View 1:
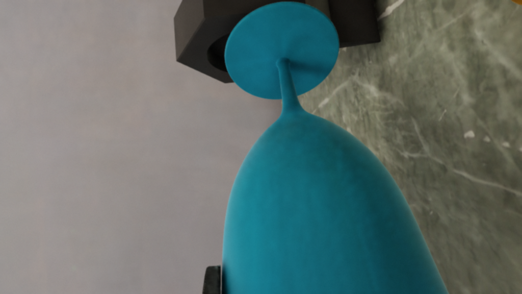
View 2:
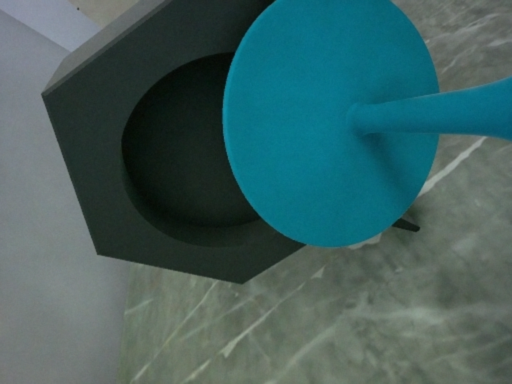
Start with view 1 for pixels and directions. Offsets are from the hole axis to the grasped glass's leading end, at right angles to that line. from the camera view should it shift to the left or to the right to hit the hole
to the left
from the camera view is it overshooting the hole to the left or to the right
to the right
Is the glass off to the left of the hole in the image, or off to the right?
It's off to the right.
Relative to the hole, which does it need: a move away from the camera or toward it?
away
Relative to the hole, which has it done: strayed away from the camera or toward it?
toward
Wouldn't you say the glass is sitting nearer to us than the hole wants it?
Yes
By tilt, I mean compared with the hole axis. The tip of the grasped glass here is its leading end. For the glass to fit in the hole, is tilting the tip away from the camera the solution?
No
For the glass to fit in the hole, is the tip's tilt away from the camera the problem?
Yes
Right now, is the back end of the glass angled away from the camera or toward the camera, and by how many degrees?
Toward the camera, 27 degrees
